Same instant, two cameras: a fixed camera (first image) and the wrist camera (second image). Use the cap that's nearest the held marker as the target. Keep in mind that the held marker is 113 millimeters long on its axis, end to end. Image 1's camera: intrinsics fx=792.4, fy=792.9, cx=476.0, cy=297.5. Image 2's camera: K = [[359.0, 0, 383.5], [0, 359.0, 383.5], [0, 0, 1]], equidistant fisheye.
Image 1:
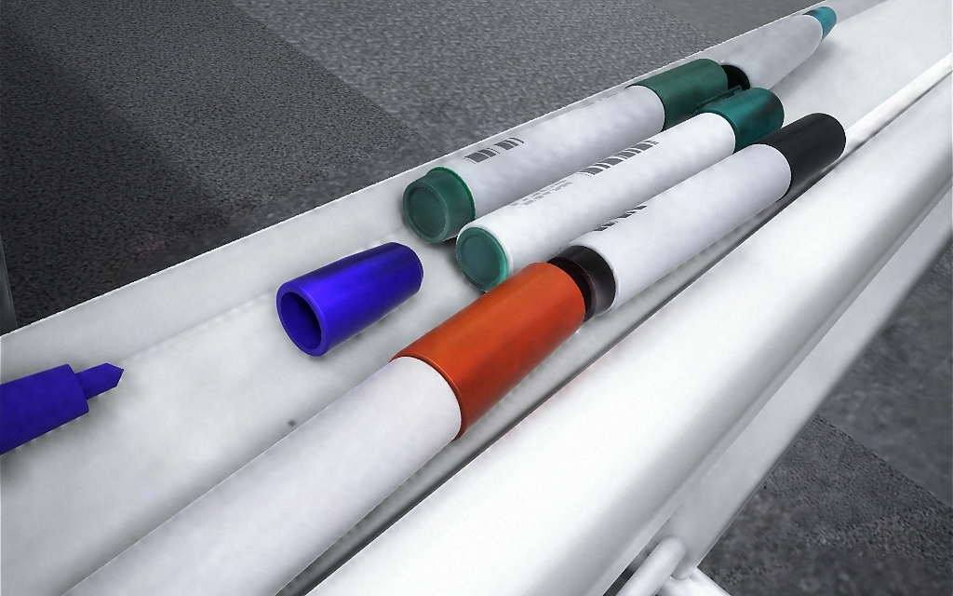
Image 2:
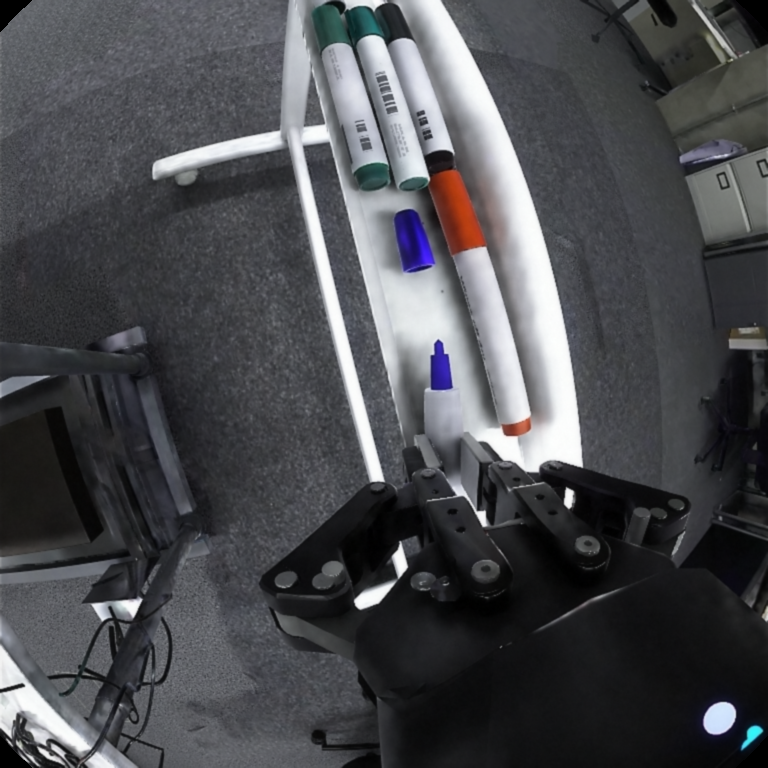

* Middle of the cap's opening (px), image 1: (300, 320)
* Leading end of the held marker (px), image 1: (124, 369)
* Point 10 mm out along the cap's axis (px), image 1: (256, 343)
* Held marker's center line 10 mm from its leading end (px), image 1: (56, 396)
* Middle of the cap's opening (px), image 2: (419, 268)
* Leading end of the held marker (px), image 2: (438, 338)
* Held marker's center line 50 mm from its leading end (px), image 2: (445, 447)
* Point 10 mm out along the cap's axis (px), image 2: (424, 289)
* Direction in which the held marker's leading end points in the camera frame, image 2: [-0.09, -0.99, -0.14]
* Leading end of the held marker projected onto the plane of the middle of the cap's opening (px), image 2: (420, 265)
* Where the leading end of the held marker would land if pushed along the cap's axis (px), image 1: (295, 287)
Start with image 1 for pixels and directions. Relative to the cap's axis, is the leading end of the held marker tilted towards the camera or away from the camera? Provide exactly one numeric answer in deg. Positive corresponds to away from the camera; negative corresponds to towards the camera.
-7.4
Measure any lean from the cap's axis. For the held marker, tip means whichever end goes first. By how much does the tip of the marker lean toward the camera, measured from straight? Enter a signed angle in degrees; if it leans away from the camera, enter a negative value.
7.4°
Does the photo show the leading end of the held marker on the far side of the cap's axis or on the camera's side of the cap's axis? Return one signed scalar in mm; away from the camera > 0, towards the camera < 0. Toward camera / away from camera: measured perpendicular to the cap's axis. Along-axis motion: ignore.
-4
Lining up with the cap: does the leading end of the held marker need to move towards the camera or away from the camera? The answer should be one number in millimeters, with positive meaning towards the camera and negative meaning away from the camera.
-4
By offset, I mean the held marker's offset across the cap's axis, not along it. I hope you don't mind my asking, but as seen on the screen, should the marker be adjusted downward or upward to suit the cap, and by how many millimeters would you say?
Downward, 6 mm
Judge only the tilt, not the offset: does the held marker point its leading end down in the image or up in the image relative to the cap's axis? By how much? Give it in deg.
Down, 4.5°
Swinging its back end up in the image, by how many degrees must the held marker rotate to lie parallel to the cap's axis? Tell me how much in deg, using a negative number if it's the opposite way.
-4.5
